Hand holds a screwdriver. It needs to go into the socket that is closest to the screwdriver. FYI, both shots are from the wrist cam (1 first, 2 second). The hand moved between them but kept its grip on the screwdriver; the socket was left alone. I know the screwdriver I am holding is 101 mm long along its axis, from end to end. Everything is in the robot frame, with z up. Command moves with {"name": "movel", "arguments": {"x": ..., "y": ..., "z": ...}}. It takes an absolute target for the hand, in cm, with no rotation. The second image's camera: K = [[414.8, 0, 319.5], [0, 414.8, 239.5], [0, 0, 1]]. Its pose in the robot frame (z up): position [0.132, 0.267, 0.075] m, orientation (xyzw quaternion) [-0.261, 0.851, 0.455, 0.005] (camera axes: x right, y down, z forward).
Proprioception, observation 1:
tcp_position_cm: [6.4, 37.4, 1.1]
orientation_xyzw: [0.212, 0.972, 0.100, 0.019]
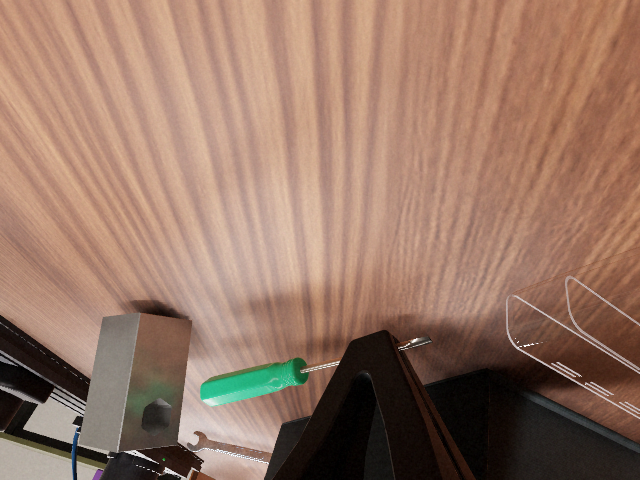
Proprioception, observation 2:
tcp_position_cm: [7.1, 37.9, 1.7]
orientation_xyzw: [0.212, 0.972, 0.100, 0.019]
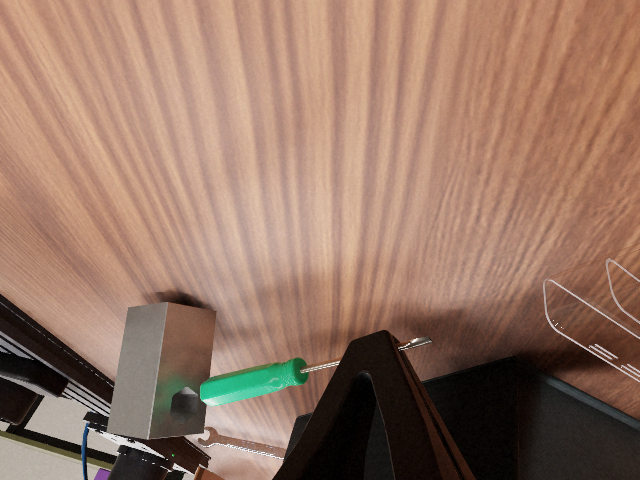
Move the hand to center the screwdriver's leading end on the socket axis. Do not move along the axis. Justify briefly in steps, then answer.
Now at [7.1, 37.9, 1.7]
Move by [0.4, -0.2, 0.7]
x: 7.1 + 0.4 = 7.5
y: 37.9 - 0.2 = 37.7
z: 1.7 + 0.7 = 2.4
Final answer: {"name": "movel", "arguments": {"x": 7.5, "y": 37.7, "z": 2.4}}
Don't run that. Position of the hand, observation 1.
[6.4, 37.4, 1.1]
